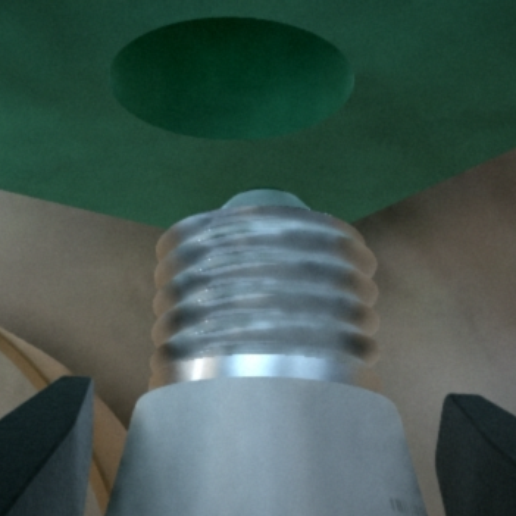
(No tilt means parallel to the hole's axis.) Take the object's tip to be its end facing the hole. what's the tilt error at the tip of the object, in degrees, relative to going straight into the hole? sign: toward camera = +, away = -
-4°
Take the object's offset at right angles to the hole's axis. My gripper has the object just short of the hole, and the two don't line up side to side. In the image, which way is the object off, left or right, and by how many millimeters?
Right, 4.8 mm
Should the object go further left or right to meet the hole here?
left
